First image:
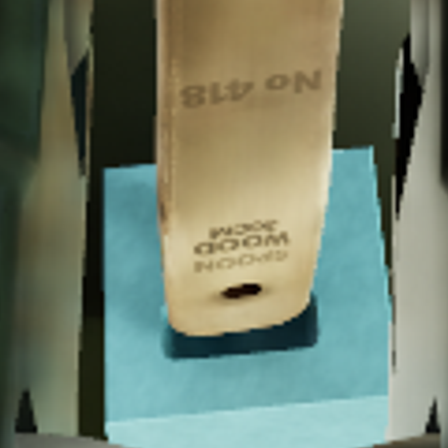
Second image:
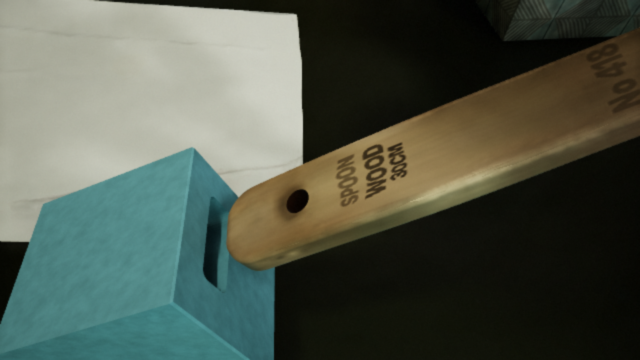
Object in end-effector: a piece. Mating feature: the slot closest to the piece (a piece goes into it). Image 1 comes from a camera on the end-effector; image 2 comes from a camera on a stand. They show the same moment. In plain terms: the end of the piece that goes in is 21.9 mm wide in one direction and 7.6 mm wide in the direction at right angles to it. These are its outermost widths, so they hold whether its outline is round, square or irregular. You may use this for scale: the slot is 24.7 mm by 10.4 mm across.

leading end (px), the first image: [236, 311]
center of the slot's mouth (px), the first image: [240, 324]
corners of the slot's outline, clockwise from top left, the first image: [160, 301], [315, 287], [320, 347], [162, 362]
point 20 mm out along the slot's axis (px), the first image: [234, 267]
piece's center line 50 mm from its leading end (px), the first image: [240, 194]
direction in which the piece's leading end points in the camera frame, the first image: [-0.11, 0.50, 0.86]
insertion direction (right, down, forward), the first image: [-0.05, 0.61, 0.79]
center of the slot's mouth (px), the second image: [218, 242]
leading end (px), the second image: [233, 237]
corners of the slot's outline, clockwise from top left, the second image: [210, 193], [231, 215], [225, 296], [201, 275]
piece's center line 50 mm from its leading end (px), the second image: [418, 164]
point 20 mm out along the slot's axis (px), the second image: [290, 219]
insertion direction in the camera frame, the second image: [-0.91, 0.31, 0.28]
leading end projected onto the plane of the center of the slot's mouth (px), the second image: [218, 242]
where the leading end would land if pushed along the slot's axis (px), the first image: [237, 322]

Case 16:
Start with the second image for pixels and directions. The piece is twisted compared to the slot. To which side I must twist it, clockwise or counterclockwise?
Clockwise

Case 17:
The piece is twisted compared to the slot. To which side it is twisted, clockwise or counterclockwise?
Counterclockwise

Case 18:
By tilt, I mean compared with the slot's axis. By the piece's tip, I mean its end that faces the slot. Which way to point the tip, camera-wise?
Toward the camera.

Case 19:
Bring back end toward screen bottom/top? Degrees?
Toward screen bottom, 3°

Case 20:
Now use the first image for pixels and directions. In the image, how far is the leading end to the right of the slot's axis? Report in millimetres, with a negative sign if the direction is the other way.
-0.4
